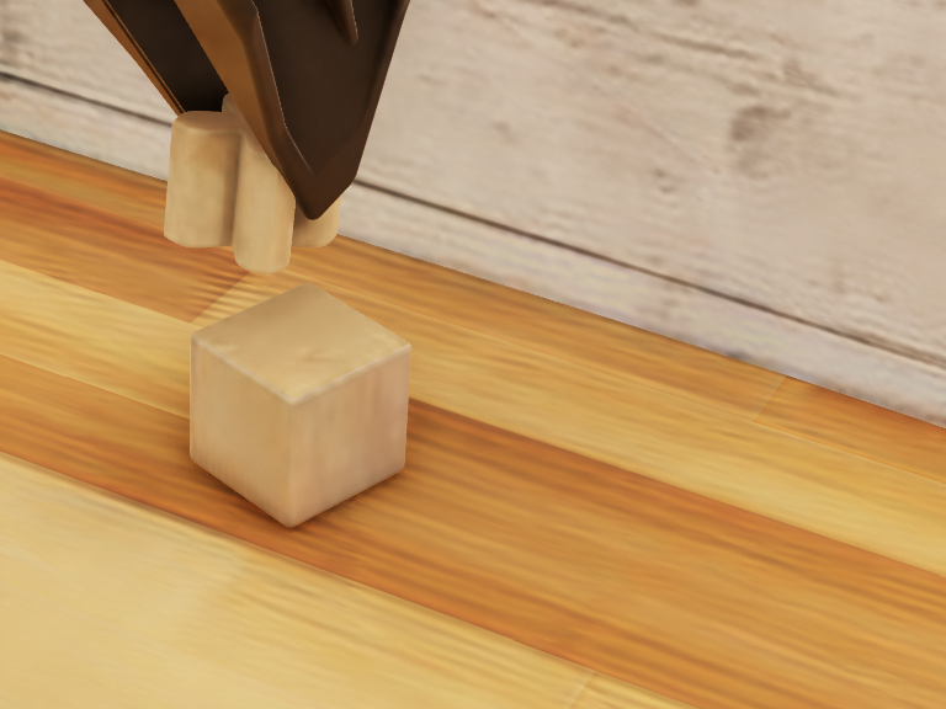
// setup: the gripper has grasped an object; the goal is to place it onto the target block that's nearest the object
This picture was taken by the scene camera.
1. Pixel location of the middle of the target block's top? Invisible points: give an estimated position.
[301, 336]
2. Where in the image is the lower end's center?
[250, 238]
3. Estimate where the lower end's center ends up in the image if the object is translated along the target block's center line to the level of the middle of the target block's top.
[249, 290]
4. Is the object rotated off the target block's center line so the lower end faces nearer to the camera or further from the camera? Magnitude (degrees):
5 degrees nearer
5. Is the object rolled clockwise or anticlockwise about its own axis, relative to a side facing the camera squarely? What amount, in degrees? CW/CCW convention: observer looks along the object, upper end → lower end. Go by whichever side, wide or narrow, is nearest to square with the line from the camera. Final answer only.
31 degrees clockwise
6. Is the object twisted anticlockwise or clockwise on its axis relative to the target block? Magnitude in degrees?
16 degrees anticlockwise
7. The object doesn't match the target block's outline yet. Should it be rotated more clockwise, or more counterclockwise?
It should be rotated more clockwise.
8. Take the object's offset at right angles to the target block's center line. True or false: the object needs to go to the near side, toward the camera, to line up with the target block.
True
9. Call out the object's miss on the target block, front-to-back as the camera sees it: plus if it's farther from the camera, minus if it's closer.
+16 mm
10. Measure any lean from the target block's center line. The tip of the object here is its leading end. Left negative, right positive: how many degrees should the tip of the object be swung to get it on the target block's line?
4°
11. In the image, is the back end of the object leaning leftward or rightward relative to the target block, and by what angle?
Rightward, 4°
